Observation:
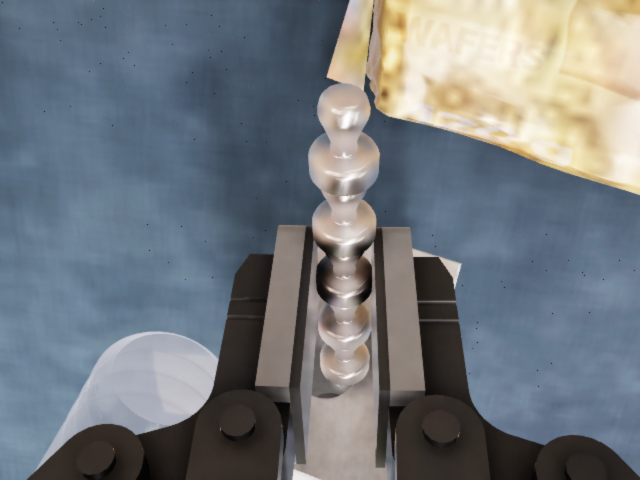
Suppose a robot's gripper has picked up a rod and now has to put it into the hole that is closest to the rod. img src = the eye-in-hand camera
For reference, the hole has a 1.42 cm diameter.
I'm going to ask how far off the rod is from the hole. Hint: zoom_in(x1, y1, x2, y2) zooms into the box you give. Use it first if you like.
zoom_in(240, 230, 460, 450)
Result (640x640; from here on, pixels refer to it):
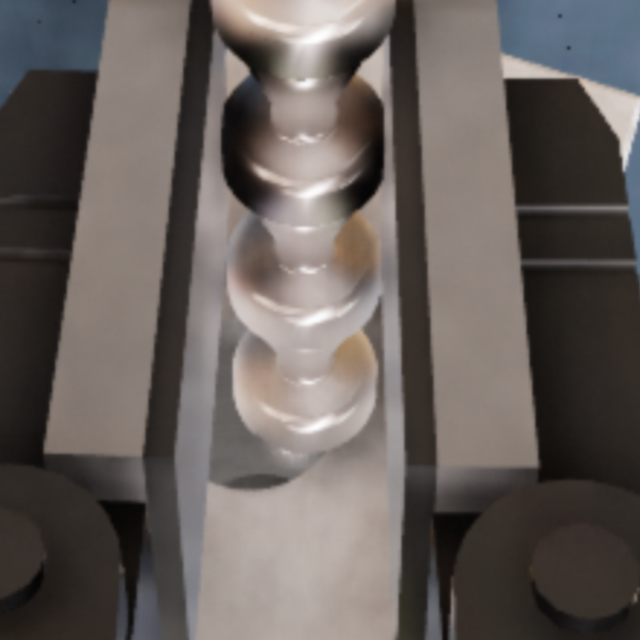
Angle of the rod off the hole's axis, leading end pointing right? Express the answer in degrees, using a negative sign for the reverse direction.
-1
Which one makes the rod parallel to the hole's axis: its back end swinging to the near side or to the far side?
Near side
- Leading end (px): [304, 393]
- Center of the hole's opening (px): [250, 401]
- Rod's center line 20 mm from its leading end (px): [304, 254]
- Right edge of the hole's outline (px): [341, 397]
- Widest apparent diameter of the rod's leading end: 142 px
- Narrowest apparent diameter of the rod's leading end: 125 px
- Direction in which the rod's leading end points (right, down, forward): [0.03, 0.62, 0.79]
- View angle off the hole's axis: 20°
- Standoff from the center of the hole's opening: 1.6 mm
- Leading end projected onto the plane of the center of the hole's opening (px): [304, 400]
